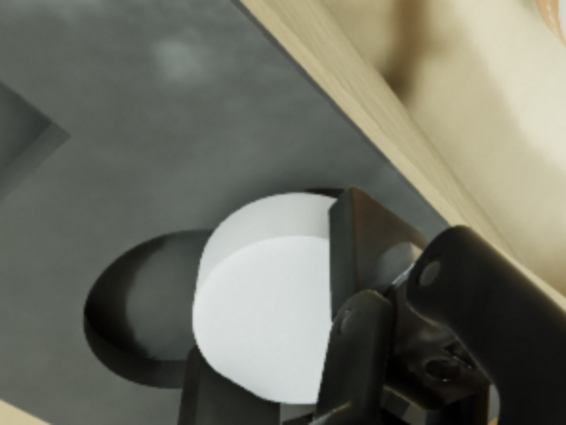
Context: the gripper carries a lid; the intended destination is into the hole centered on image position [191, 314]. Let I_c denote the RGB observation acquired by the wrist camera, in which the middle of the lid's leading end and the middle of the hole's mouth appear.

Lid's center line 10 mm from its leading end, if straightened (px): [312, 309]
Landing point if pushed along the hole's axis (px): [292, 259]
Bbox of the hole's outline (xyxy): [83, 229, 293, 388]
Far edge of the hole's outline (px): [217, 381]
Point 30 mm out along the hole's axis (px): [215, 410]
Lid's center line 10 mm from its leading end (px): [299, 307]

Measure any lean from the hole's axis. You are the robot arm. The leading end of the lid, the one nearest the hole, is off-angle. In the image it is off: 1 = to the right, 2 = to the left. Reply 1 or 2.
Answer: 1

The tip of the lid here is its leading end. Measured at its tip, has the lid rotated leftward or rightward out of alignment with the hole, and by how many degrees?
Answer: Rightward, 14°

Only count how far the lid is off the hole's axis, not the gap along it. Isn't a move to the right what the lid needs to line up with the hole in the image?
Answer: No

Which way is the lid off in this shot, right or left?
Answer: It's off to the right.
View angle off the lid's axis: 35 degrees
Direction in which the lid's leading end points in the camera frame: [-0.02, -0.61, 0.79]

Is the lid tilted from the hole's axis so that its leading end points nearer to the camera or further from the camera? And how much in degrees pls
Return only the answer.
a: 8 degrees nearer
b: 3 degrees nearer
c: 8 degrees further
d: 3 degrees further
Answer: c

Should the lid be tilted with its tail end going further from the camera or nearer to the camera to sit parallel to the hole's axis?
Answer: Further
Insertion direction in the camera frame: [-0.28, -0.65, 0.70]

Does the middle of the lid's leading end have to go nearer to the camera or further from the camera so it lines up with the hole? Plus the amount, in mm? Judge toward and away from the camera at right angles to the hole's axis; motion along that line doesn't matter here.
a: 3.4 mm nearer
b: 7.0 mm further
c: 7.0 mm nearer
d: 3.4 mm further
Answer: b
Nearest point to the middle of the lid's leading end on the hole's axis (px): [197, 337]
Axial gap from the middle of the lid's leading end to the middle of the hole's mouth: 7.6 mm
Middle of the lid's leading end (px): [300, 280]
